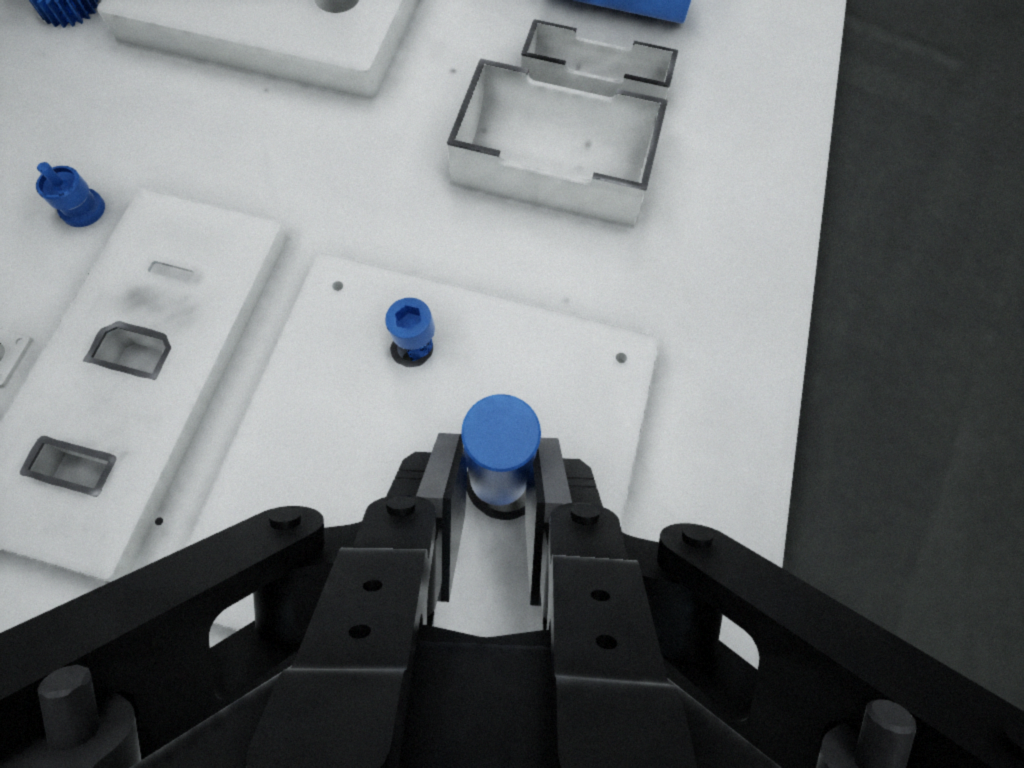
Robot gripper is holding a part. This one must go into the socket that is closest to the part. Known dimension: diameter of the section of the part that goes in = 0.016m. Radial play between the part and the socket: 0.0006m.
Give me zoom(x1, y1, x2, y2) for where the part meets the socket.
zoom(410, 390, 570, 550)
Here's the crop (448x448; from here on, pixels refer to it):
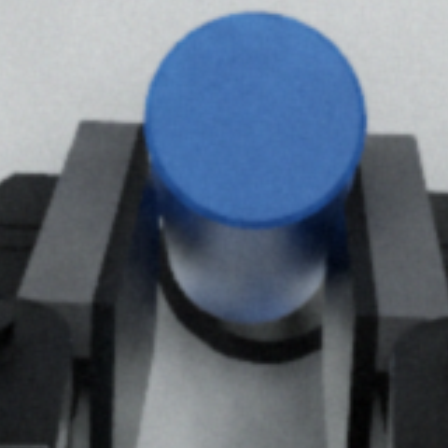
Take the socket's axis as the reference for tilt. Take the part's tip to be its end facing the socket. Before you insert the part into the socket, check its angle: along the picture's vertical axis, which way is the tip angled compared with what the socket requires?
Up
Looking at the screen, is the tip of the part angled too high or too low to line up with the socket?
Too high
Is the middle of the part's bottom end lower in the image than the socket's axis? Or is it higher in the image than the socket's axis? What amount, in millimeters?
higher, 0.3 mm
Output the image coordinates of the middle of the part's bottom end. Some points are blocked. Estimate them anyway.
[249, 242]
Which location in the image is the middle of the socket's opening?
[269, 253]
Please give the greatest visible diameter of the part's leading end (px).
164 px
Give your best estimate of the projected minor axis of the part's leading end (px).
162 px
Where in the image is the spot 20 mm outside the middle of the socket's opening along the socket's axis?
[272, 199]
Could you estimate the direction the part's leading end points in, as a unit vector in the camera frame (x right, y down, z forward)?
[-0.02, 0.31, 0.95]
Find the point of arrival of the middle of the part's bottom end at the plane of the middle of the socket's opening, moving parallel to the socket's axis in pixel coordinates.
[249, 250]
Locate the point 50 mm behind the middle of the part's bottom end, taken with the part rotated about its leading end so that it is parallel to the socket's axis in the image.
[252, 73]
